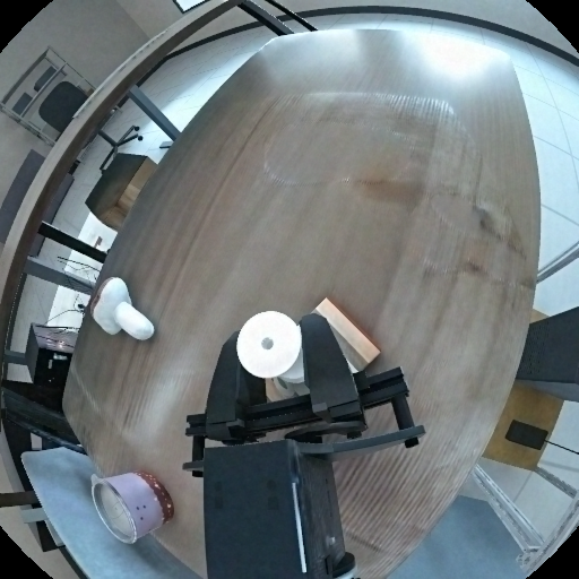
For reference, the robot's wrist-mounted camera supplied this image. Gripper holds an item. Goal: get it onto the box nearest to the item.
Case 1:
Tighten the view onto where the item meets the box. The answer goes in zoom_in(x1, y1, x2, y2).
zoom_in(190, 200, 480, 490)
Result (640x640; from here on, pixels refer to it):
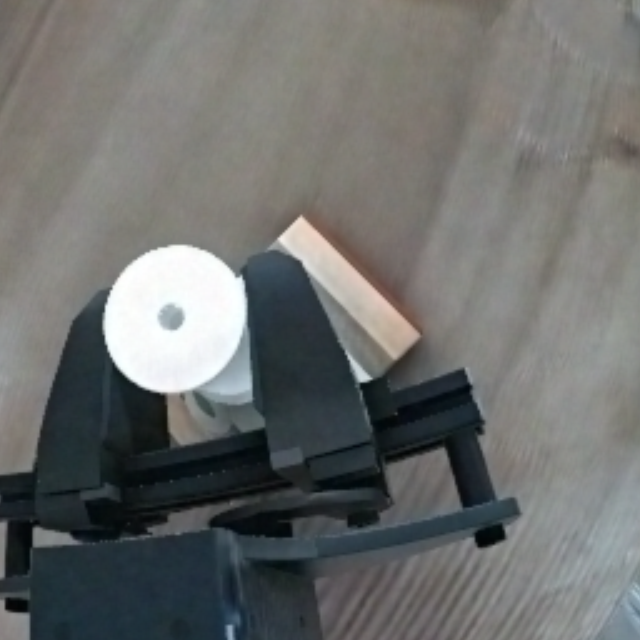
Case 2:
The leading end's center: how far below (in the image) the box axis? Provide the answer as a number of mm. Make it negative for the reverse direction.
-3.2
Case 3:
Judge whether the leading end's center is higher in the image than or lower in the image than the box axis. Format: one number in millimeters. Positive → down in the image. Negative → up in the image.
-3.2
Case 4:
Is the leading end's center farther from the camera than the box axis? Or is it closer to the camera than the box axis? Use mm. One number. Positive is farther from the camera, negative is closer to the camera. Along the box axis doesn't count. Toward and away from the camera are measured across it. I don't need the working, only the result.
8.6
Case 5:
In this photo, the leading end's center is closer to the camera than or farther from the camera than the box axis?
farther
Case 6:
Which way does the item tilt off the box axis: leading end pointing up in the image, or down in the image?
down
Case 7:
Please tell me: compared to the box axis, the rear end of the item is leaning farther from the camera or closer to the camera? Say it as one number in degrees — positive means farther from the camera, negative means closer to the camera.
-3
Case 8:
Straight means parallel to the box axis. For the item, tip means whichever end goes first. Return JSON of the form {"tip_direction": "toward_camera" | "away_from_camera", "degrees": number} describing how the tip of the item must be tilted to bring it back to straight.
{"tip_direction": "toward_camera", "degrees": 3}
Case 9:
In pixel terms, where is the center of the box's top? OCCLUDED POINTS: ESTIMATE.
x=268, y=361
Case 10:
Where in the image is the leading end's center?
x=234, y=350
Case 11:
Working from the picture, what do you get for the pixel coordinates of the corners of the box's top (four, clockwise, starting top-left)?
x=128, y=381, x=304, y=210, x=426, y=330, x=229, y=507
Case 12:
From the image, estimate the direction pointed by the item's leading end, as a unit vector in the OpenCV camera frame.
[0.28, 0.38, 0.88]
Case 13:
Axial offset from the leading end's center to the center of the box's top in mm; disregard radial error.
Can't tell exactly when looking along the axis: probably 1 to 18 mm. A look from the side would settle it.
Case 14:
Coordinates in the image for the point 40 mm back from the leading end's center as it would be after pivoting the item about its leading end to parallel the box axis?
x=176, y=346
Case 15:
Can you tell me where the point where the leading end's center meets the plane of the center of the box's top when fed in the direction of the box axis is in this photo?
x=238, y=350
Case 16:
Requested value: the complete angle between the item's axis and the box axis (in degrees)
7°
